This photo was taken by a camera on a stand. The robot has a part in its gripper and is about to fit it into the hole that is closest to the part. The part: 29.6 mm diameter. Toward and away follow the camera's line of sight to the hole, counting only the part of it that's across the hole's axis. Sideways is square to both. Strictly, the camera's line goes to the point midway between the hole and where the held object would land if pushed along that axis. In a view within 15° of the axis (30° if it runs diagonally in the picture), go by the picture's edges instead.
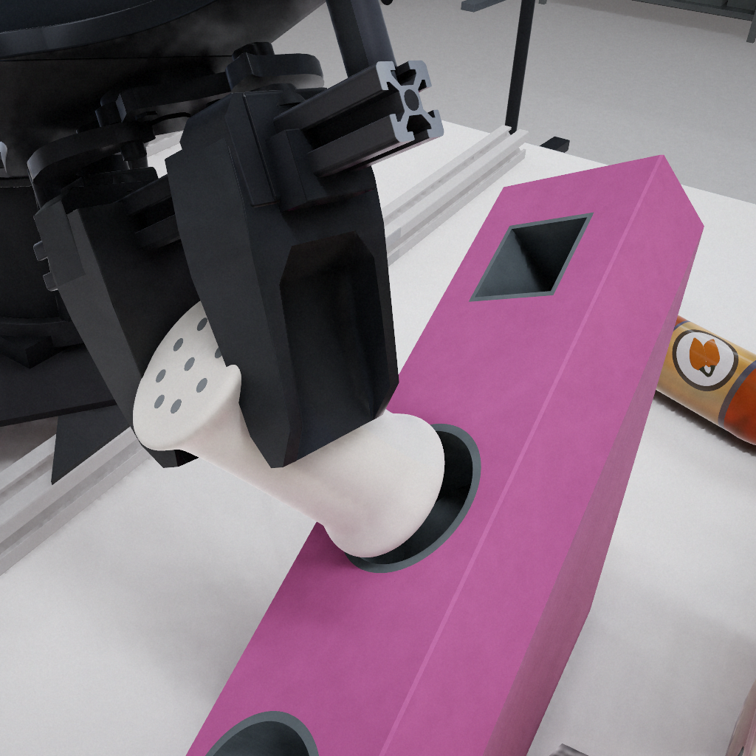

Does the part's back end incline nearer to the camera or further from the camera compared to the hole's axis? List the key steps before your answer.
Leading end at [385, 486]
30 mm back along its center line: [275, 417]
If it were straight, that would be at [285, 396]
The difference has a component of 5.3 px nearer to the camera
At about 2.74 px/mm, that's 5.3 / 2.74 = 1.9 mm
Its back end leans asin(1.9 / 30) = 4° that way, so its leading end points further from the camera
Answer: Nearer
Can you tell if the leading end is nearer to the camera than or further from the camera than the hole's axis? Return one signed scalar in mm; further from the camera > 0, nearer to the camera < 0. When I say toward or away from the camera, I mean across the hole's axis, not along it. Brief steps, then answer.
Leading end at [385, 486], hole at [407, 494]
Gap along the axis ≈ 4.2 mm
Pushed straight in, it lands at [398, 497]
Its miss has a component of 4.5 px further from the camera
Scale that way ≈ 3.19 px/mm
Offset = 4.5 / 3.19 = 1.4 mm
Answer: +1.4
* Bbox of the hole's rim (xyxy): [346, 431, 472, 563]
